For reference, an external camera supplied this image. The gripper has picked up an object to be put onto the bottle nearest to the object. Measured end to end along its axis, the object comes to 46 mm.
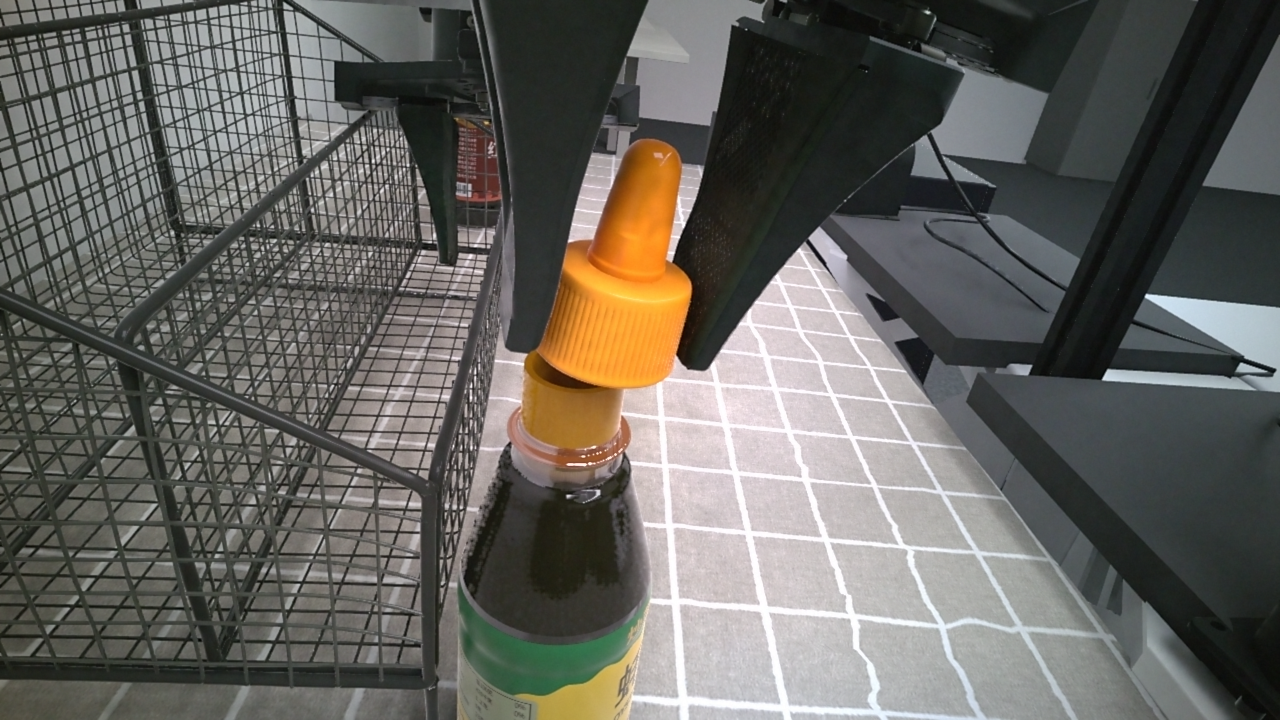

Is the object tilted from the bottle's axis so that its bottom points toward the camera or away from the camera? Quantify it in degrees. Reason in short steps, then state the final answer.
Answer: Bottom at (603, 349)
30 mm back along its center line: (636, 221)
If it were straight, that would be at (618, 217)
The difference has a component of 0.3 px toward the camera
At about 1.6 px/mm, that's 0.3 / 1.6 = 0.2 mm
Its top leans asin(0.2 / 30) = 0° that way
Answer: 0 deg
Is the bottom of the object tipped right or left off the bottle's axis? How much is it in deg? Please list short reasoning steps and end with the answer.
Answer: Bottom at (603, 349)
30 mm back along its center line: (636, 221)
If it were straight, that would be at (618, 217)
The difference has a component of 18.4 px right
At about 5.02 px/mm, that's 18.4 / 5.02 = 3.7 mm
Its top leans asin(3.7 / 30) = 7° that way, so its bottom points left
Answer: Left, 7 deg
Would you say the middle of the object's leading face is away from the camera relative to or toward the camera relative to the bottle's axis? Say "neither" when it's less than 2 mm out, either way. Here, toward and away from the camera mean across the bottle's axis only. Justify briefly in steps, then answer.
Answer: Bottom at (603, 349), bottle at (575, 365)
Gap along the axis ≈ 12.5 mm
Pushed straight on, it lands at (597, 397)
Its miss has a component of 29.0 px toward the camera
Scale that way ≈ 2.2 px/mm
Offset = 29.0 / 2.2 = 13.2 mm
Answer: Toward
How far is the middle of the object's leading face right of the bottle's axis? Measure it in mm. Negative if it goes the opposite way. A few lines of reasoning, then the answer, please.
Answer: Bottom at (603, 349), bottle at (575, 365)
Gap along the axis ≈ 12.5 mm
Pushed straight on, it lands at (597, 397)
Its miss has a component of 24.7 px right
Scale that way ≈ 4.25 px/mm
Offset = 24.7 / 4.25 = 5.8 mm
Answer: 5.8
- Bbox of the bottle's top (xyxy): [523, 341, 626, 393]
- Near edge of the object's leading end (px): (600, 387)
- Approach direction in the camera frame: [-0.13, 0.87, 0.48]
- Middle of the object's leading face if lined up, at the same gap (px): (580, 319)
